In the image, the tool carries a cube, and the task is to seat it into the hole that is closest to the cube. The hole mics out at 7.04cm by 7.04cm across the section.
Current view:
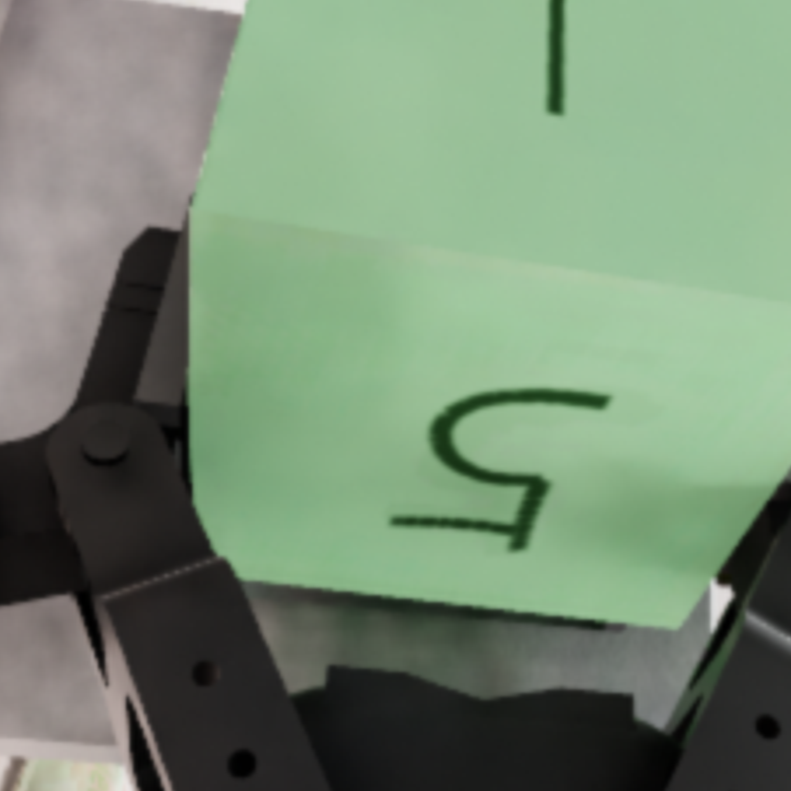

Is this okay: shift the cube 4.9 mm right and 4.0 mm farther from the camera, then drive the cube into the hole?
Not yet. That move goes the wrong way. Swing the cube's tail end 14° closer to the camera, pivoting on its leading end. Shift the cube 4.9 mm left and 4.0 mm farther from the camera. Then slide it straight in.
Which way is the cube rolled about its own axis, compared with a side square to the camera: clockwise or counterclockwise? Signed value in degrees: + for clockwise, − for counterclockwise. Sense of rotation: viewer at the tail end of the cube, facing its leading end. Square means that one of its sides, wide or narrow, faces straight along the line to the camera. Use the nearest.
-10
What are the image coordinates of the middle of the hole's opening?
(420, 401)
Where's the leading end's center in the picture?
(450, 404)
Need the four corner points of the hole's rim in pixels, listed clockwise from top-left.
(239, 198), (629, 245), (625, 632), (166, 590)
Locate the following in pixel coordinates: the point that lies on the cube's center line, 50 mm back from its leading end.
(518, 170)
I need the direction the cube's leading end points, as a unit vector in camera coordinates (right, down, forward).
[-0.20, 0.63, 0.75]
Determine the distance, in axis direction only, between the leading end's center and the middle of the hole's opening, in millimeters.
10.7 mm
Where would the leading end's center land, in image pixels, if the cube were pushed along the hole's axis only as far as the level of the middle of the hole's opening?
(444, 429)
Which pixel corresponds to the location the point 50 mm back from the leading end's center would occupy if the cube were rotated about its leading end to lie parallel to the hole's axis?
(492, 241)
